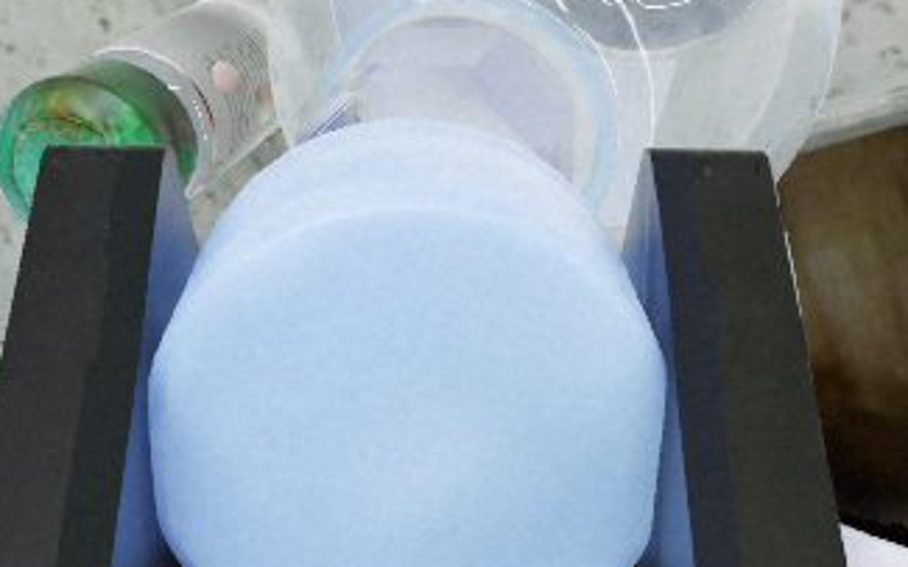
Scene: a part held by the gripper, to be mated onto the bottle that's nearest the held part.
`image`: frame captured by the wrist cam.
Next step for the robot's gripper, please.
Swing the part's tail end 14° left and 5° toward the bottom of the picture, pivoting on its leading end. Move the part 6.2 mm left. Then push it straight on.
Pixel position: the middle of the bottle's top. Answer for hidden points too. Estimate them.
(422, 192)
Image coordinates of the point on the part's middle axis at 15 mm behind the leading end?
(409, 430)
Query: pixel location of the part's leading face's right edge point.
(630, 338)
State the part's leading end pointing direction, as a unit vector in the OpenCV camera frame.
[-0.02, -0.29, 0.96]
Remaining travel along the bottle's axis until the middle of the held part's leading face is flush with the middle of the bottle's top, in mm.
28.7 mm
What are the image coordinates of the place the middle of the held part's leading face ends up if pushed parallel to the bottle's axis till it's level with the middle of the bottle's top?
(490, 196)
